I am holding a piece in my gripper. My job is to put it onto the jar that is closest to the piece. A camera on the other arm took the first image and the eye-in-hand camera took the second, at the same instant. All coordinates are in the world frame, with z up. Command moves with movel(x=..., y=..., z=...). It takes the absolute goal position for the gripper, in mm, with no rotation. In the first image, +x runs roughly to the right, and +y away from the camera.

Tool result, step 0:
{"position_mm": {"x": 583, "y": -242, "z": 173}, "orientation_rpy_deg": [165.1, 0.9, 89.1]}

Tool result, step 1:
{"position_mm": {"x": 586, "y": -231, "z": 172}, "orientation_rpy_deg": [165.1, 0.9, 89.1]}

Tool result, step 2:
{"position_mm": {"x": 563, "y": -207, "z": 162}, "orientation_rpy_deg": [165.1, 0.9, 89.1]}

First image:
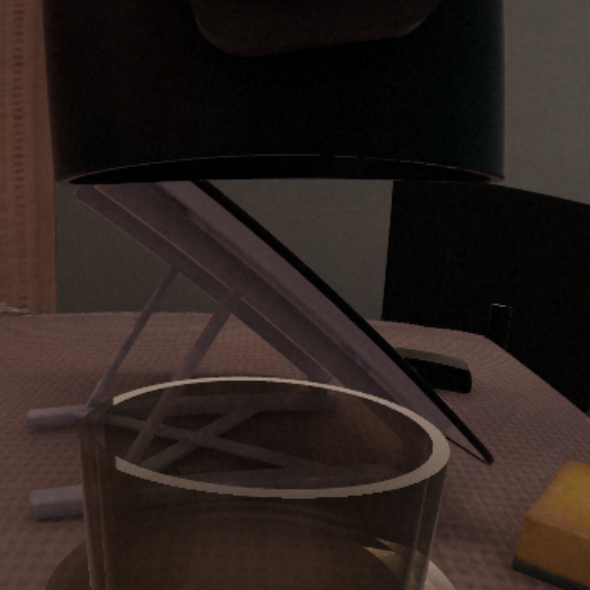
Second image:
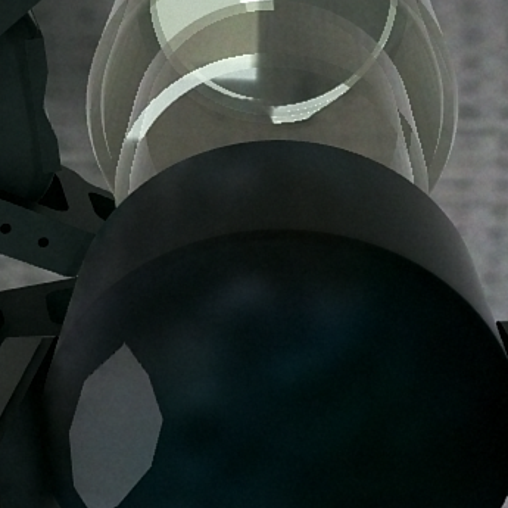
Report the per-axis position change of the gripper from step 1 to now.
{"x": -23, "y": 24, "z": -10}
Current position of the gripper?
{"x": 563, "y": -207, "z": 162}
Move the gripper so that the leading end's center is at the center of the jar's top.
movel(x=563, y=-208, z=124)
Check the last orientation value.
[165.1, 0.9, 89.1]
